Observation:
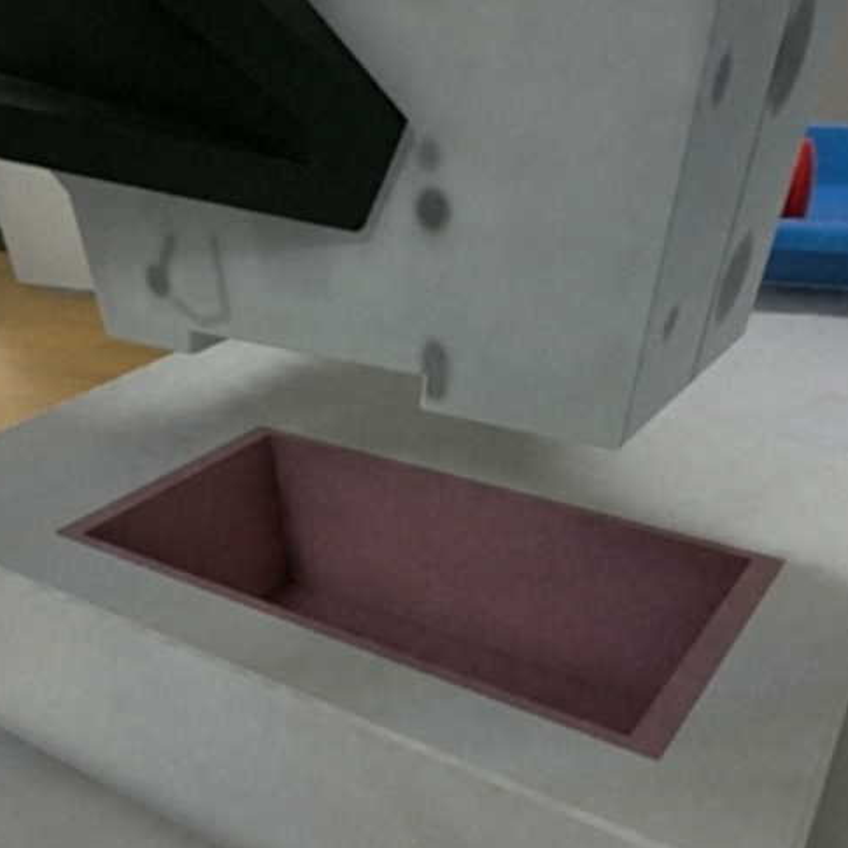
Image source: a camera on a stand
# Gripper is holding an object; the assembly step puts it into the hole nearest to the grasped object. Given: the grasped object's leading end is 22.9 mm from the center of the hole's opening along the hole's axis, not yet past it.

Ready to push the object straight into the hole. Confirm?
Not yet. Move the object 8.9 mm closer to the camera. Then push it straight in.
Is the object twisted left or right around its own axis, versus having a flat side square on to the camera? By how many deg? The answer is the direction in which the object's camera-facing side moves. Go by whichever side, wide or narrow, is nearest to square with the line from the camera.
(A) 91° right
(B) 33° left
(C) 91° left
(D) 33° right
B
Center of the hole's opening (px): (403, 545)
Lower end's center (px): (409, 340)
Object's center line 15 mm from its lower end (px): (404, 198)
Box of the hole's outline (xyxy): [81, 430, 752, 746]
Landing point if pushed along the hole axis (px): (412, 511)
